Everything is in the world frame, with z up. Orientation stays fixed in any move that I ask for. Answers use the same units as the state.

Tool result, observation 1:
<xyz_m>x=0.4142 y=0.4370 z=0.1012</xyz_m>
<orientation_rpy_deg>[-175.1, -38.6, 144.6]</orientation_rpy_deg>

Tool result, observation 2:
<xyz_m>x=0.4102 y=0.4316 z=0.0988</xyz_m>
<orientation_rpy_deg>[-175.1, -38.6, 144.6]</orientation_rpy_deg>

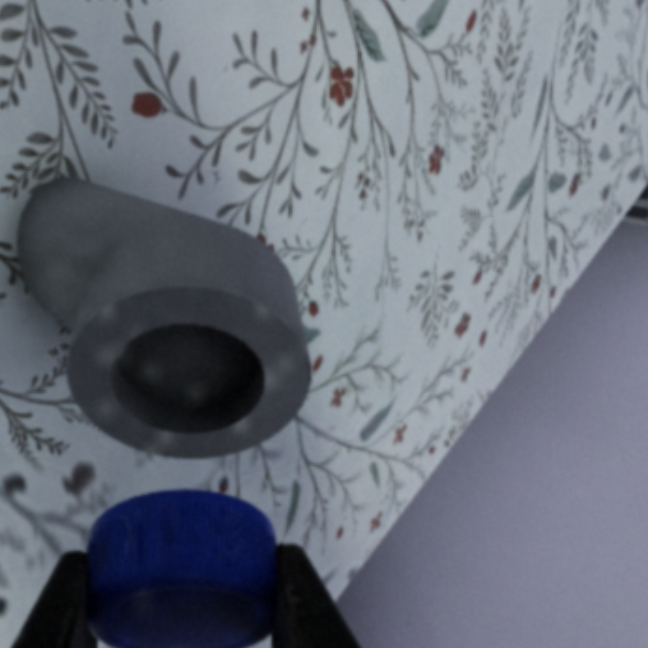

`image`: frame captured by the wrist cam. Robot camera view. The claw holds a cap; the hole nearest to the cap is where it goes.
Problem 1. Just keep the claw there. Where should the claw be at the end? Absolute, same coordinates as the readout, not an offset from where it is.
x=0.4102 y=0.4316 z=0.0988

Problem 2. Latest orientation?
[-175.1, -38.6, 144.6]

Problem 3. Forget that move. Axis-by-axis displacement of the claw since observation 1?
x=-0.0040 y=-0.0054 z=-0.0024
